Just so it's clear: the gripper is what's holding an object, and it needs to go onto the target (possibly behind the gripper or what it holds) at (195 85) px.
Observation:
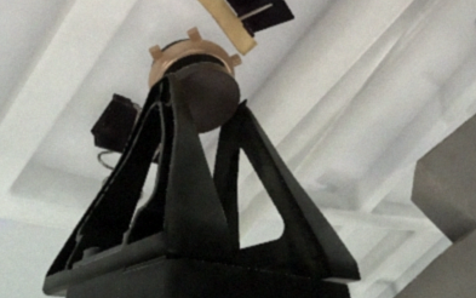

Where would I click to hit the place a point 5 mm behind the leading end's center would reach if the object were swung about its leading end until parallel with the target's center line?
[201, 101]
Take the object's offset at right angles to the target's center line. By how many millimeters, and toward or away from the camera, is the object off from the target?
2.3 mm toward the camera.
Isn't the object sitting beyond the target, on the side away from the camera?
No
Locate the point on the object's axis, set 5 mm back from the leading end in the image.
[201, 101]
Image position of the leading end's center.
[198, 94]
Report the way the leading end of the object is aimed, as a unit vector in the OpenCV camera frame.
[-0.30, -0.54, 0.79]
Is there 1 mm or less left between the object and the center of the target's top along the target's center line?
no
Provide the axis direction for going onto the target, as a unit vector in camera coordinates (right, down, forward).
[-0.30, -0.53, 0.79]
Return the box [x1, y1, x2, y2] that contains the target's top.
[153, 48, 234, 118]
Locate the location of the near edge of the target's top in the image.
[180, 53]
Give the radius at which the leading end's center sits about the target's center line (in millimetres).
2.3
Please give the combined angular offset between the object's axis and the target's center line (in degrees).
0.7
